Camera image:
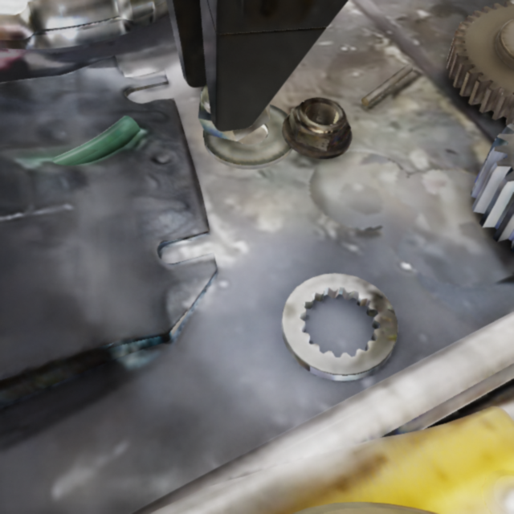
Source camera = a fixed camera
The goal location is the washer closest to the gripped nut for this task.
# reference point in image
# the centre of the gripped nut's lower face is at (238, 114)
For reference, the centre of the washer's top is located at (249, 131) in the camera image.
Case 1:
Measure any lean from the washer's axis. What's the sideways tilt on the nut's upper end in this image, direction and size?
Left, 16°

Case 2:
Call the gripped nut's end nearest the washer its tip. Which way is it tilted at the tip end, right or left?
right

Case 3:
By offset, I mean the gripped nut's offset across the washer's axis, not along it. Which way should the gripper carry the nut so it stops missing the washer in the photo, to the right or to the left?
It should carry it to the right.

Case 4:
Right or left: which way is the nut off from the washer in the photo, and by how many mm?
Left, 3.4 mm
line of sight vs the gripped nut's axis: 51 deg
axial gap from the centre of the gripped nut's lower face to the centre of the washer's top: 0.0063 m
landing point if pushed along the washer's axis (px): (238, 130)
